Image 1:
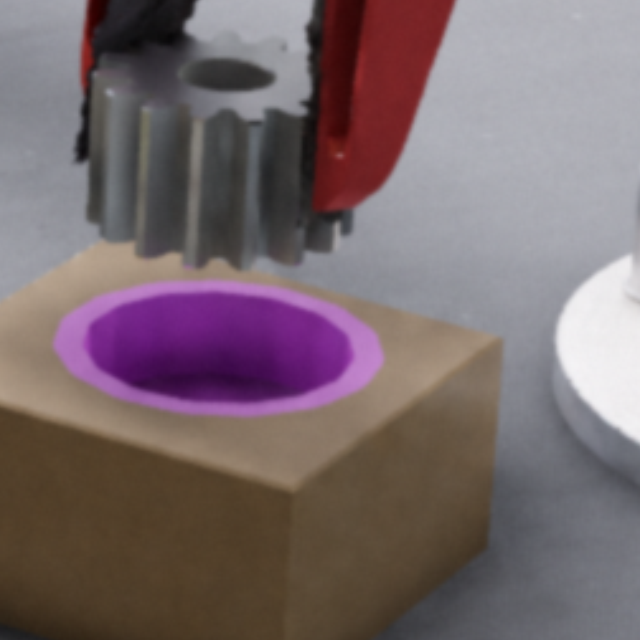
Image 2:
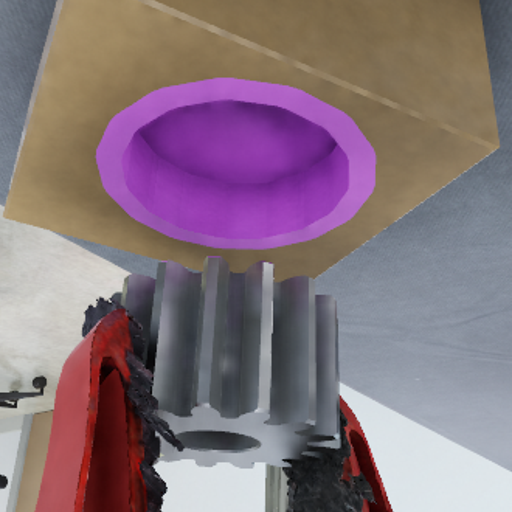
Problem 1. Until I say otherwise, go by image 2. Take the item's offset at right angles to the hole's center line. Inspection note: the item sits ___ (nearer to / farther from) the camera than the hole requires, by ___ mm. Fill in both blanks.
Farther from, 7 mm

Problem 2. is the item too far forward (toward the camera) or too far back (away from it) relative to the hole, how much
too far back, 7 mm

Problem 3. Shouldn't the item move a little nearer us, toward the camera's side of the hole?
Yes
